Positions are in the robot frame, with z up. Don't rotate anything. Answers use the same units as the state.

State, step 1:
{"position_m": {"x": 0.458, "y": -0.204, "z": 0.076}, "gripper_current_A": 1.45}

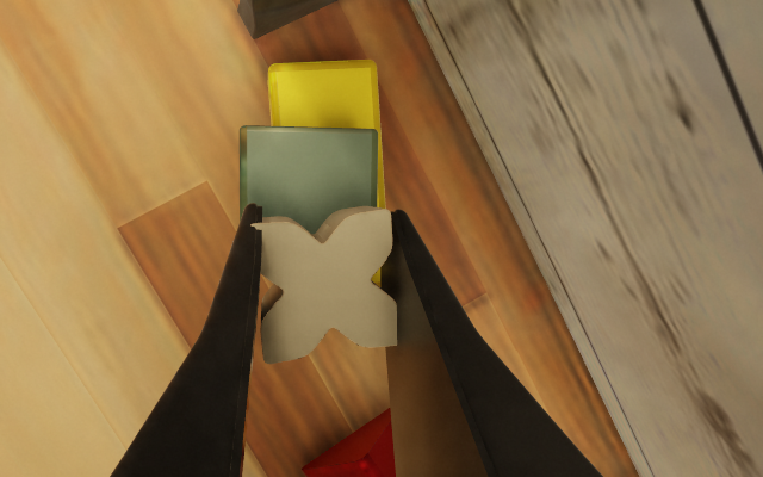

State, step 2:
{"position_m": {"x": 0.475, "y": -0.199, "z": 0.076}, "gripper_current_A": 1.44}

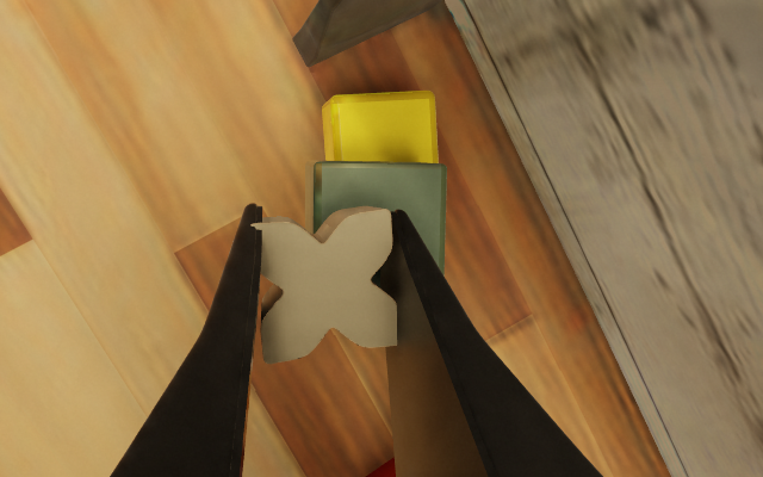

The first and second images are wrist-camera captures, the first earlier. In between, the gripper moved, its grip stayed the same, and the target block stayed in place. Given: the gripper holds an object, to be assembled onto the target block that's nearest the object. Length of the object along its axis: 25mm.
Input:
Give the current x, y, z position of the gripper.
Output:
{"x": 0.475, "y": -0.199, "z": 0.076}
